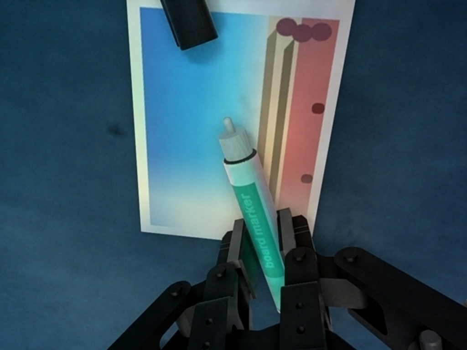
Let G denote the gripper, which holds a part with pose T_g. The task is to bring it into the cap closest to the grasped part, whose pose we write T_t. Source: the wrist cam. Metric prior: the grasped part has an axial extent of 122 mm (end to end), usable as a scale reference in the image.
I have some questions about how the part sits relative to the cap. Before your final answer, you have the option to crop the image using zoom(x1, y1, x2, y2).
zoom(90, 0, 340, 250)
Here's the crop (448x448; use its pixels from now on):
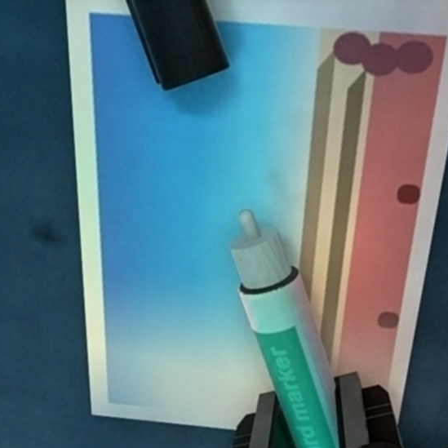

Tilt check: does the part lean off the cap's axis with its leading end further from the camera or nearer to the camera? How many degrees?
3° nearer

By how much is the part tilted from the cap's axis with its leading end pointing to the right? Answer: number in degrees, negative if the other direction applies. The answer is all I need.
0

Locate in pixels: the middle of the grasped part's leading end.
[244, 209]

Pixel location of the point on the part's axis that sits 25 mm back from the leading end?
[275, 300]

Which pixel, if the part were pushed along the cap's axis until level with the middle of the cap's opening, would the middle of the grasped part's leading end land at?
[198, 79]
